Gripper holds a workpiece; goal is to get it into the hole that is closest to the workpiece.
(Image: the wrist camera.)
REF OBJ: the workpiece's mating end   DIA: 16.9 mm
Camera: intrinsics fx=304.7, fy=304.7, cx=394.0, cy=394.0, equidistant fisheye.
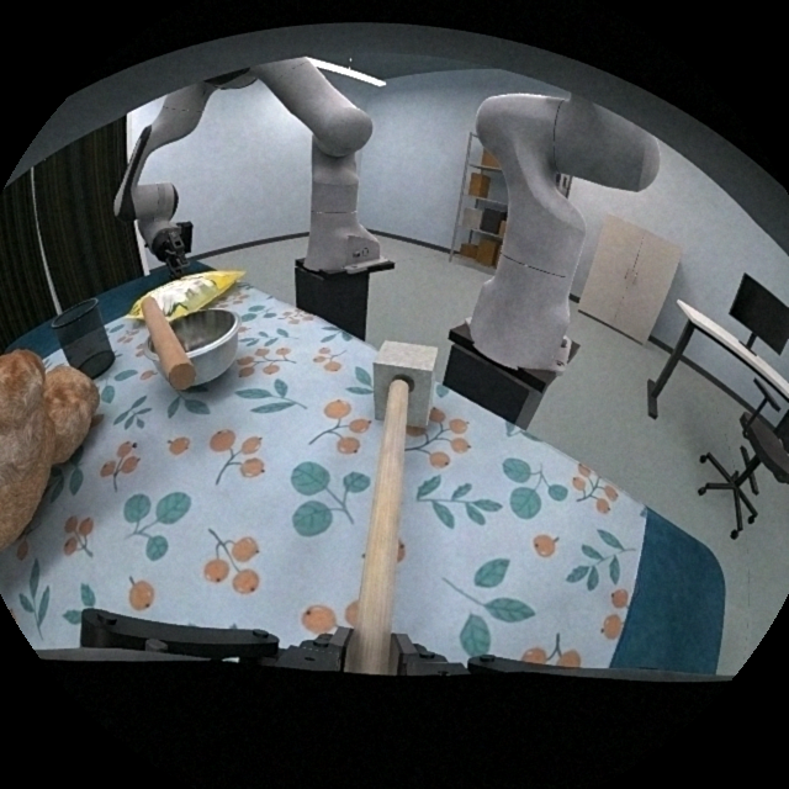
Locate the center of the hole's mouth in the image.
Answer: (402, 384)

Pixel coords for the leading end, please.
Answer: (399, 387)

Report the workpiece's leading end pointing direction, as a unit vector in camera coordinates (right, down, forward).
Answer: [0.07, -0.56, 0.82]

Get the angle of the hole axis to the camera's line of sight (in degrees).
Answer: 37°

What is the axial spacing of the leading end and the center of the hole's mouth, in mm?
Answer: 5.6 mm

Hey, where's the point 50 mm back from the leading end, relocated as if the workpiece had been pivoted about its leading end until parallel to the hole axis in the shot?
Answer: (384, 424)

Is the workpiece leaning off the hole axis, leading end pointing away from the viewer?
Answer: Yes

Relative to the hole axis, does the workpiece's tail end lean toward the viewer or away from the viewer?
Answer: Toward

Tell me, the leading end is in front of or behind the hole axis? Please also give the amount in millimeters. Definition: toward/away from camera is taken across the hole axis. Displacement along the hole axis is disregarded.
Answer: Behind, 0.8 mm

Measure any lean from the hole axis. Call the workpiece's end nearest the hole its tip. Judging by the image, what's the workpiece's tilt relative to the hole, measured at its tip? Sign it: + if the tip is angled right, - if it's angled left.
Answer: -8°

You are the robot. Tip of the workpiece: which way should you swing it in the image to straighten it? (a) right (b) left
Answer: a

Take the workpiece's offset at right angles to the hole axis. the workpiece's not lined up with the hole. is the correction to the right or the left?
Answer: to the right
